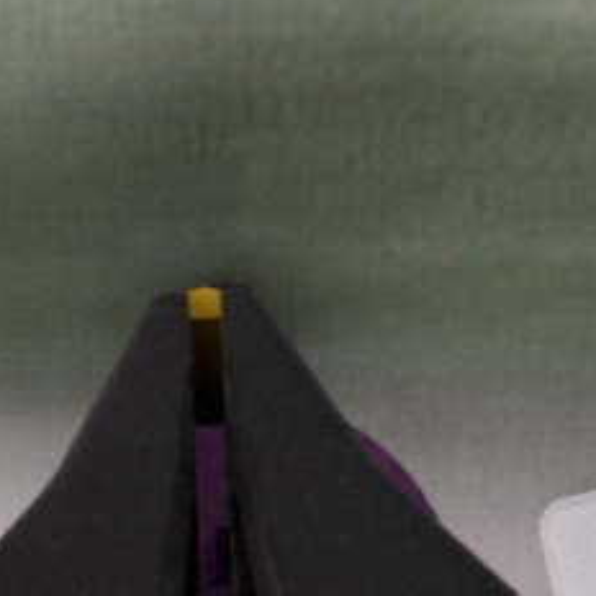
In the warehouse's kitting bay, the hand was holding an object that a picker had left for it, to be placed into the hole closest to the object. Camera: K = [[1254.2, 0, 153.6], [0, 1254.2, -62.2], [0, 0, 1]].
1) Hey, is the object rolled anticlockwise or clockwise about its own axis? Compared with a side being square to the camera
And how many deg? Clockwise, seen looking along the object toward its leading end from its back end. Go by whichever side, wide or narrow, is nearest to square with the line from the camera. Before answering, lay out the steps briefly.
Across its leading end, its midline runs from [185, 406] to [230, 404]
Square to the camera, that would run from [185, 406] to [230, 404]
So it's rolled about 0°
Final answer: 0 deg
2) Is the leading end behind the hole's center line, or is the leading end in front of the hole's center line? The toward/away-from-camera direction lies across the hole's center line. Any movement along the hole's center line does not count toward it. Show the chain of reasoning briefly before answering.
Leading end at [208, 405], hole at [235, 556]
Gap along the axis ≈ 13.1 mm
Pushed straight in, it lands at [212, 507]
Its miss has a component of 48.5 px away from the viewer
Scale that way ≈ 9.45 px/mm
Offset = 48.5 / 9.45 = 5.1 mm
Final answer: Behind
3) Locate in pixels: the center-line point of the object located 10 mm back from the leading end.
[204, 318]
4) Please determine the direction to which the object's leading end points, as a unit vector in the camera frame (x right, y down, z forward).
[0.05, 0.90, 0.42]
